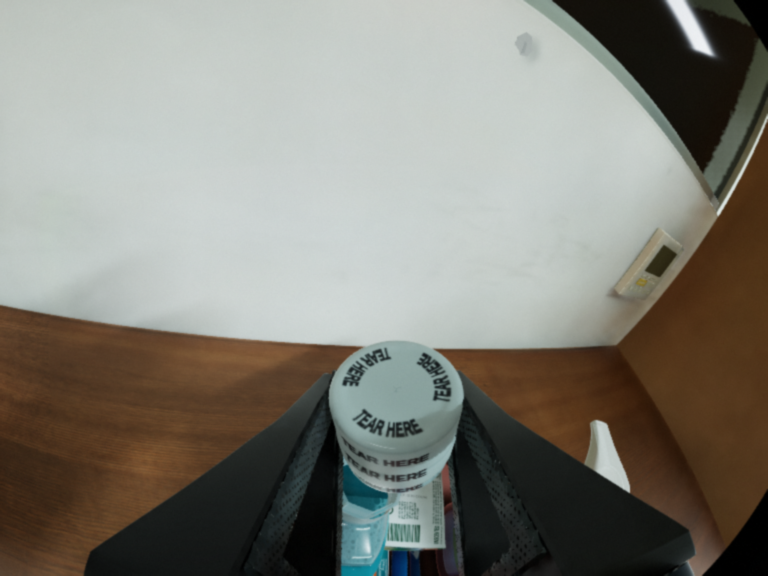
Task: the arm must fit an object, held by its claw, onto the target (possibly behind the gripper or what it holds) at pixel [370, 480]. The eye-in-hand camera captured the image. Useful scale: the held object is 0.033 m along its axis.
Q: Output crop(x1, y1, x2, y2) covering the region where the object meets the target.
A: crop(310, 330, 530, 550)
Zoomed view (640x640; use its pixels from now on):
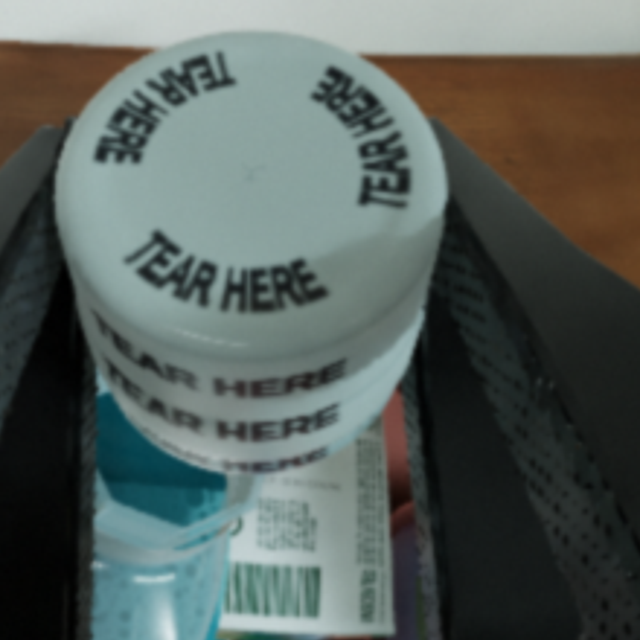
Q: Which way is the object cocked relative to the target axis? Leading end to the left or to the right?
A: right
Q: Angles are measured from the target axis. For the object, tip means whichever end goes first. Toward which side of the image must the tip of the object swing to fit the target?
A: Left
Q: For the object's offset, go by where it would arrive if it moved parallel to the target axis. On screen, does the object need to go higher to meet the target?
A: No
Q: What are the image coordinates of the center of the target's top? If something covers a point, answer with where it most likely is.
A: (175, 438)
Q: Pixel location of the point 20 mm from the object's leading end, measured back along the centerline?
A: (251, 246)
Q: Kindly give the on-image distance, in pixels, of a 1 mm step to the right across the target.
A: 7.9
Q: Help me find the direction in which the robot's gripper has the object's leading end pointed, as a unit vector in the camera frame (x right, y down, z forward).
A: [0.04, 0.77, 0.63]
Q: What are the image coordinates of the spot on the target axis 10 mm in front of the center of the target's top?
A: (203, 414)
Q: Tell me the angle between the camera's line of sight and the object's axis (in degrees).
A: 23
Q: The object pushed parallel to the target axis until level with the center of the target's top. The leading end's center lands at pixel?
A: (178, 408)
